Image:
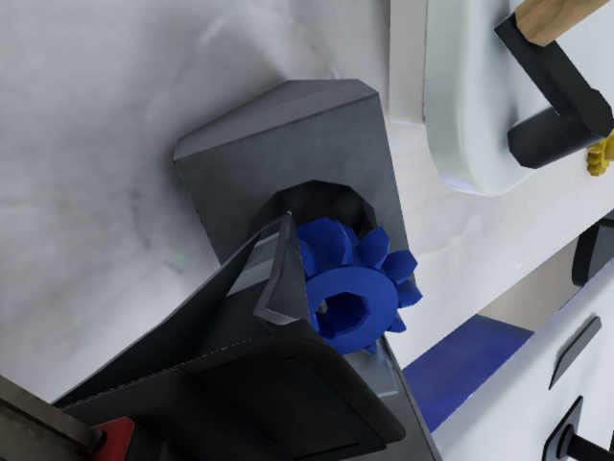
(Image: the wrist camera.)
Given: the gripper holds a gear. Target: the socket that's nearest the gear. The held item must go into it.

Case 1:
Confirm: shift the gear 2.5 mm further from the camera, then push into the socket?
Not yet. That move goes the wrong way. Swing the gear's tail end 5.5° nearer to the camera, pivoting on its leading end. Shift the gear 2.5 mm nearer to the camera. Then push it straight in.
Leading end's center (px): (318, 252)
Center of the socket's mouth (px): (313, 244)
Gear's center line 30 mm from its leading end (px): (341, 314)
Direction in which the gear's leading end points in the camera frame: [-0.20, -0.54, 0.82]
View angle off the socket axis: 31.5°
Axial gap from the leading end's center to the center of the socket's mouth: 2.0 mm
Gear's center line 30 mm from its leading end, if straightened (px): (339, 307)
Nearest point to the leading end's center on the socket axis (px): (314, 247)
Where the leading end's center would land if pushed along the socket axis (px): (317, 249)
